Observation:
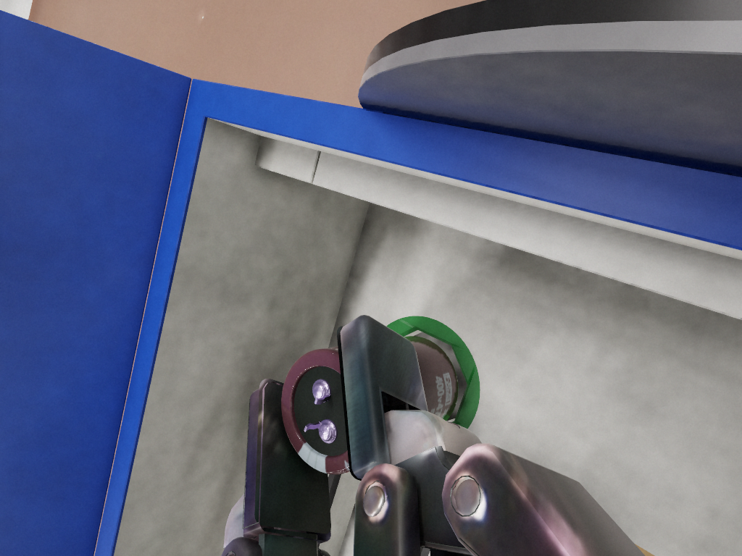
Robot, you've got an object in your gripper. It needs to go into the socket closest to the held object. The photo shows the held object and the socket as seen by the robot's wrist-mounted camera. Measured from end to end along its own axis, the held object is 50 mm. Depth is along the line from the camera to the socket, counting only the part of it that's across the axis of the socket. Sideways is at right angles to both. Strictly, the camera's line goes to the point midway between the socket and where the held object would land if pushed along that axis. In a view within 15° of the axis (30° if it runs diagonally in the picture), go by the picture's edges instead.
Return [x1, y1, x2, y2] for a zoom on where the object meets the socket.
[280, 250, 560, 530]
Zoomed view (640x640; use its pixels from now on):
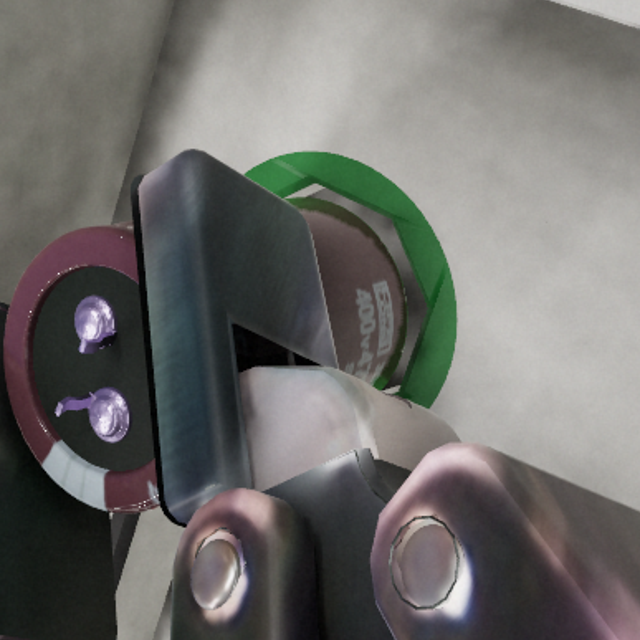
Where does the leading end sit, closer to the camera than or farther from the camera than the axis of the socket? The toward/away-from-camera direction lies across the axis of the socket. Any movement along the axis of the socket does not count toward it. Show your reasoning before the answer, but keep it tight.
Leading end at [313, 303], socket at [315, 300]
Gap along the axis ≈ 4.9 mm
Pushed straight in, it lands at [330, 297]
Its miss has a component of 15.1 px closer to the camera
Scale that way ≈ 5.83 px/mm
Offset = 15.1 / 5.83 = 2.6 mm
Answer: closer
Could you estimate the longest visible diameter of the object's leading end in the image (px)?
219 px
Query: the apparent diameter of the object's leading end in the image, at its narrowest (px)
181 px
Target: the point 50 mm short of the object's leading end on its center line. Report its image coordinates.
[73, 377]
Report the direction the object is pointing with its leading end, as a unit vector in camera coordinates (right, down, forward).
[0.58, 0.03, 0.81]
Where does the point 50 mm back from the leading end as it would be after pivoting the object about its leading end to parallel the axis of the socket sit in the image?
[76, 384]
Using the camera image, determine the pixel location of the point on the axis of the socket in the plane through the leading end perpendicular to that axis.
[298, 306]
